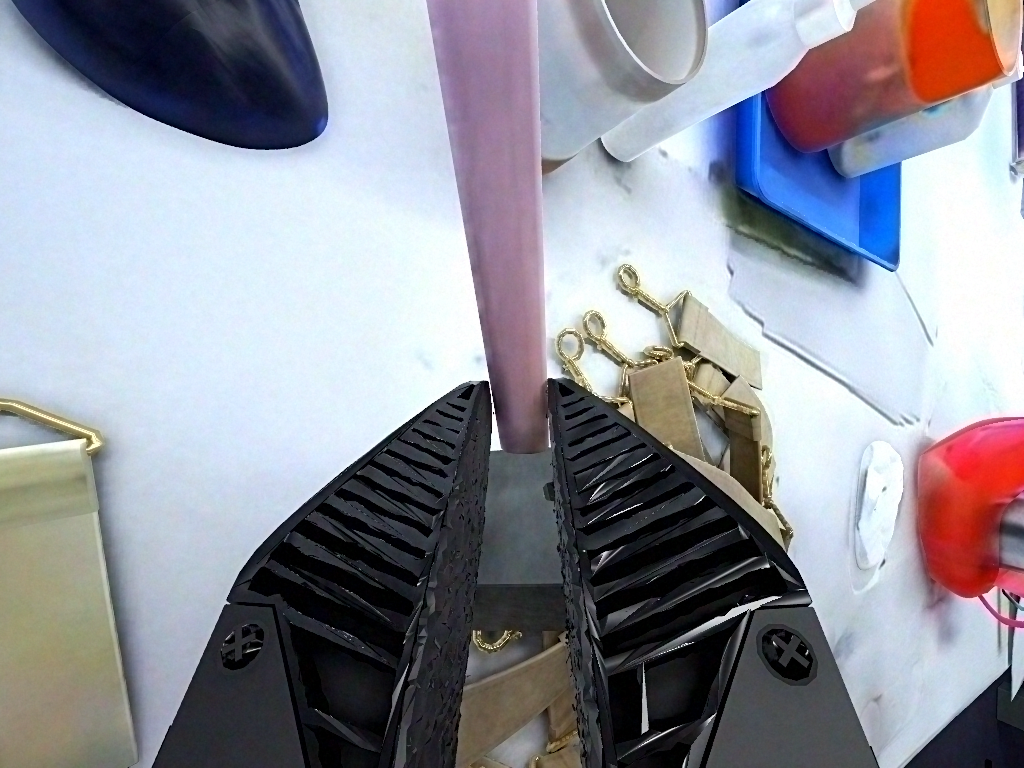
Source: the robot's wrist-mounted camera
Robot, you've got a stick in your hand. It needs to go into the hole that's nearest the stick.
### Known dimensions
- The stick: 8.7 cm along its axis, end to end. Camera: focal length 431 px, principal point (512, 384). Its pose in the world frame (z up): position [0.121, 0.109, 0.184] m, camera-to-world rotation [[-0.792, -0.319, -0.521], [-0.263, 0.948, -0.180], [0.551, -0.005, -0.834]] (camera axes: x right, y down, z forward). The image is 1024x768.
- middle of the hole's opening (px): (564, 490)
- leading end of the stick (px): (525, 447)
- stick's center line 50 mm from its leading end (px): (508, 273)
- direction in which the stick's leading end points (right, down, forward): [0.08, 0.69, 0.72]
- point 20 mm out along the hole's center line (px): (558, 452)
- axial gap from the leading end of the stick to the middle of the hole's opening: 21 mm
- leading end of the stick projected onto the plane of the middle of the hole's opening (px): (536, 489)
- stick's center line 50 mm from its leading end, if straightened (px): (481, 280)

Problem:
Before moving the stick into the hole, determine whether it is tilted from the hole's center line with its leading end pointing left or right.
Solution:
left

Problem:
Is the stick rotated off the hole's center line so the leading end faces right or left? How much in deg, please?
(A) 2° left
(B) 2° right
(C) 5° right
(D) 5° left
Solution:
D

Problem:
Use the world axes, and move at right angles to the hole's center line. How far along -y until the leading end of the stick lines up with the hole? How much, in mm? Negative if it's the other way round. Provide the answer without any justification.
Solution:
2

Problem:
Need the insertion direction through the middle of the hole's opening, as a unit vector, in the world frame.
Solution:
[-0.72, 0.45, -0.52]

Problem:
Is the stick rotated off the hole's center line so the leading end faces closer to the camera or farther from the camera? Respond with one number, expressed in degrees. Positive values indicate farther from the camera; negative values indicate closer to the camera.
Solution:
-1

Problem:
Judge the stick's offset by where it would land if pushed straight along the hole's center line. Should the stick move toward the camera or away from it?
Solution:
toward

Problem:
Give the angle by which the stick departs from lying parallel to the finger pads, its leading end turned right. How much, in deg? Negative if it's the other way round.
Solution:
0

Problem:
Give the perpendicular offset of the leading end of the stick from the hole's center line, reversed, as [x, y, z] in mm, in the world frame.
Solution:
[-5.4, -1.8, 6.0]
